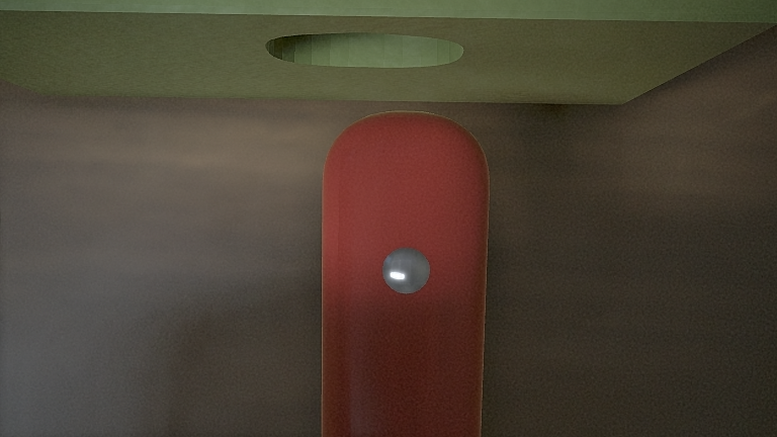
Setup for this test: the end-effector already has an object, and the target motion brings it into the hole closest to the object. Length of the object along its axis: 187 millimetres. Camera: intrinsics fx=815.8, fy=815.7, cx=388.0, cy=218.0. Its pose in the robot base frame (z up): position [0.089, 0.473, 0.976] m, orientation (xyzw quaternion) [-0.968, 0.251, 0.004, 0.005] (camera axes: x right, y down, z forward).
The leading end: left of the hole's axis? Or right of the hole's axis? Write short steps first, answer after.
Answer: Leading end at [407, 114], hole at [365, 52]
Gap along the axis ≈ 6.3 mm
Pushed straight in, it lands at [408, 52]
Its miss has a component of 43.1 px right
Scale that way ≈ 9.88 px/mm
Offset = 43.1 / 9.88 = 4.4 mm
Answer: Right
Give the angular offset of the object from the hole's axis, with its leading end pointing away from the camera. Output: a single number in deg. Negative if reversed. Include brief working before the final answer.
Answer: If it were straight, the object would be seen about 82° from end-on
It's seen about 78° from end-on
Its back end leans 82 - 78 = 4° closer to the camera, so its leading end points farther from the camera
Answer: +4
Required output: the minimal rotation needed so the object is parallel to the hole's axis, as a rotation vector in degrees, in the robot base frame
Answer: [4, -2, 0]
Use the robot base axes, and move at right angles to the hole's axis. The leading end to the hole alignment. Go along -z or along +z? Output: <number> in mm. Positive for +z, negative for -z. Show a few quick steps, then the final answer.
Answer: Move right ≈ -4.4 mm, along [0.87, -0.50, -0.02]
Move farther from the camera ≈ 0.4 mm, along [-0.01, 0.01, -1.00]
z: -4.4 × -0.02 + 0.4 × -1.0 = -0.3 mm
Answer: -0.3
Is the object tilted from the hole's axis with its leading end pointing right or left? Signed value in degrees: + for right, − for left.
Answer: 0
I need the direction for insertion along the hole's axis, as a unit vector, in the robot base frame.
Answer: [0.50, 0.87, 0.00]
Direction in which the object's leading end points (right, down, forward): [0.02, -1.00, 0.08]
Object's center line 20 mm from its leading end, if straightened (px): [403, 312]
